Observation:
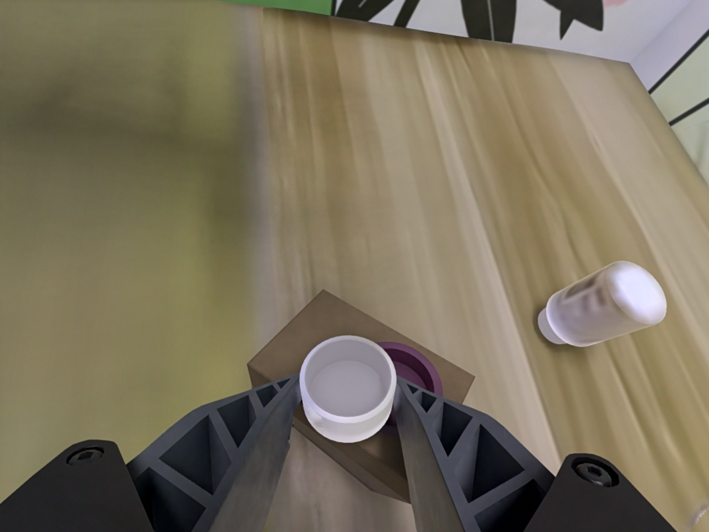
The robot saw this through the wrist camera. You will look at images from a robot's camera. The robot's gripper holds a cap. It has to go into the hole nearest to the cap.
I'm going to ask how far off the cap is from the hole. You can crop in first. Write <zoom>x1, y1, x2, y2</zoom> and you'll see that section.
<zoom>160, 212, 480, 532</zoom>
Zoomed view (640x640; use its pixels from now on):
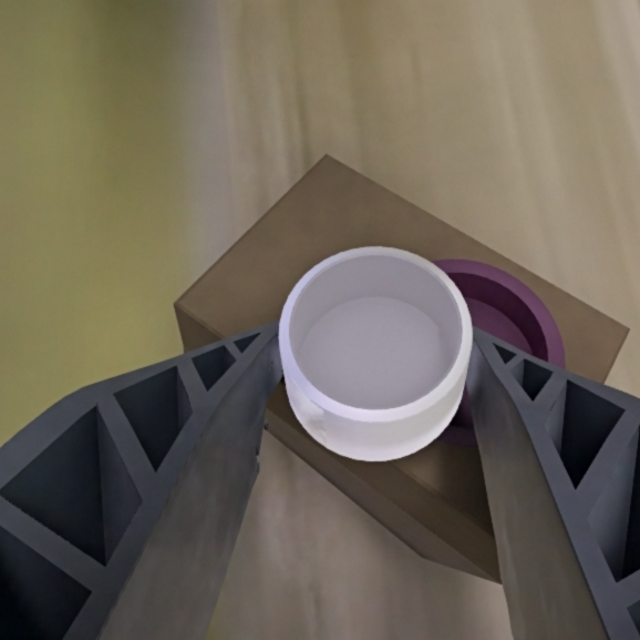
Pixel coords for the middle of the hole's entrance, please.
(465,344)
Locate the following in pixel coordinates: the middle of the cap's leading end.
(375,371)
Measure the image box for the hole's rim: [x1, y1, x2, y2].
[382, 272, 547, 428]
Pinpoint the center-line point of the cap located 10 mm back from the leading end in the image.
(375,339)
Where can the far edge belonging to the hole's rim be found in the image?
(478,275)
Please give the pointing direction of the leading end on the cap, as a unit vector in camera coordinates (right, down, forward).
[-0.02, 0.72, 0.70]
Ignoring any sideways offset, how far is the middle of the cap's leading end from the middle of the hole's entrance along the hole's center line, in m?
0.0121 m
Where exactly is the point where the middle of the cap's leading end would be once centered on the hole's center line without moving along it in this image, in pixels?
(476,309)
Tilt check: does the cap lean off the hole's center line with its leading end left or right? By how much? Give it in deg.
Right, 3°
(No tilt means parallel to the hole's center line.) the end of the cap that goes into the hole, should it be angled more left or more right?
left
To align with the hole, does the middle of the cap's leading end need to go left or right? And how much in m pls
Right, 0.0134 m
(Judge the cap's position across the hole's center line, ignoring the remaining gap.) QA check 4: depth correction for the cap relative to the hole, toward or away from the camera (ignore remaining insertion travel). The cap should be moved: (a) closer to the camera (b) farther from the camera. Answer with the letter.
b
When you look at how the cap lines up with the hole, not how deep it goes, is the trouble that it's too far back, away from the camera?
No
